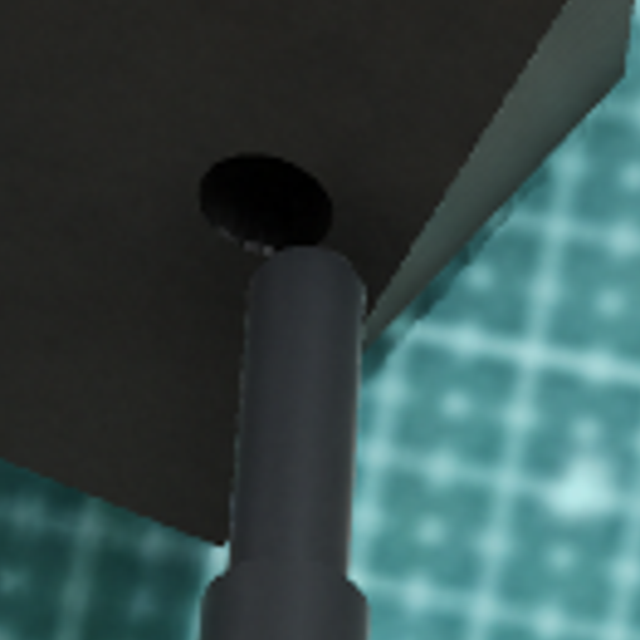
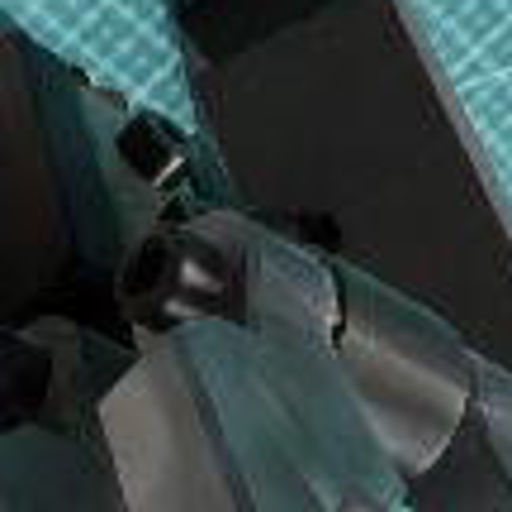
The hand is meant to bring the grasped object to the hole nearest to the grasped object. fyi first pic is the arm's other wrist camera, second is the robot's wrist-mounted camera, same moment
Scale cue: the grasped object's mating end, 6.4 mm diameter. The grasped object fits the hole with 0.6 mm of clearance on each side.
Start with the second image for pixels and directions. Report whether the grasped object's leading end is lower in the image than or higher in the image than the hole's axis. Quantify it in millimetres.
Lower, 1.6 mm

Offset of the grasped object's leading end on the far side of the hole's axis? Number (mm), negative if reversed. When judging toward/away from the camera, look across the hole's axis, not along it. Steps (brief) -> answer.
The second image: leading end at x=282, y=232, hole at x=313, y=233
The first image: leading end at x=307, y=278, hole at x=265, y=205
Let g be the gap along the axis, d the offset away from the second image's camera, and s the offset downward in the second image
s ≈ 1.6 mm
In the second image it looks 4.1 mm out along the axis: 0.33 g + 0.94 d - 0.01 s = 4.1
In the first image it looks 3.2 mm out along the axis: 0.73 g + 0.56 d - 0.39 s = 3.2
Solving: g = 2.6 mm, d = 3.5 mm
Answer: 3.5

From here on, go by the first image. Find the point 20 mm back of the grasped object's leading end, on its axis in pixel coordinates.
x=288, y=564

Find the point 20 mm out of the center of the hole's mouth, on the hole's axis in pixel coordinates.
x=187, y=482

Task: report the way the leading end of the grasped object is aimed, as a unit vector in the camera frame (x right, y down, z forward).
[0.05, -0.83, 0.56]

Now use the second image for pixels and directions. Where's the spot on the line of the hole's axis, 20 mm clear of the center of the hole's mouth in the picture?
x=266, y=214

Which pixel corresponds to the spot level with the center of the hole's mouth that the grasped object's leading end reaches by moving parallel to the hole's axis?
x=287, y=235

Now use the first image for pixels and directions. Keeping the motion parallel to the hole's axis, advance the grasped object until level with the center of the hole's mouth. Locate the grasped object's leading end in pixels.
x=316, y=246
